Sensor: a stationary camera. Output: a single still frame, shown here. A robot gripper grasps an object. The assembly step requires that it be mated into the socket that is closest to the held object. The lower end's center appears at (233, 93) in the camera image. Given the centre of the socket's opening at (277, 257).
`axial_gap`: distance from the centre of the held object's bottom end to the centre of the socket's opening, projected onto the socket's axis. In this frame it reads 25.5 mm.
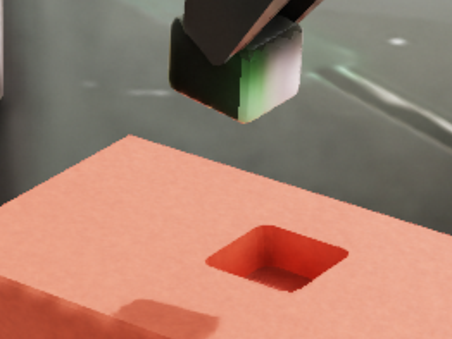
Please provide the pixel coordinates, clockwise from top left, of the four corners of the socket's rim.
(199, 262), (263, 222), (354, 252), (291, 294)
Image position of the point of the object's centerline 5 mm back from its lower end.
(235, 60)
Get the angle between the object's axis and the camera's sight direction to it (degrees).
58.3
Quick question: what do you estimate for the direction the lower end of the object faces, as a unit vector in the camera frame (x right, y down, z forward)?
[-0.09, 0.79, 0.60]
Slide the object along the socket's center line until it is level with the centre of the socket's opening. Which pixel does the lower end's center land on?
(245, 263)
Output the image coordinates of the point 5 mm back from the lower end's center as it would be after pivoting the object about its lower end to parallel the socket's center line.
(231, 58)
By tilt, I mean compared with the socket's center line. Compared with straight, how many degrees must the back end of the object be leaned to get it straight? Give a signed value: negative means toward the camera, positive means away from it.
+7.2°
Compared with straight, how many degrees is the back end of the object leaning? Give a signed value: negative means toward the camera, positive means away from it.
-7.2°
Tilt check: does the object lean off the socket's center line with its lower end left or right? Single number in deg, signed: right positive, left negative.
-6.2
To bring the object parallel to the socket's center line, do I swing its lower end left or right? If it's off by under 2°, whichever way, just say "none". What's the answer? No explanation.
Right
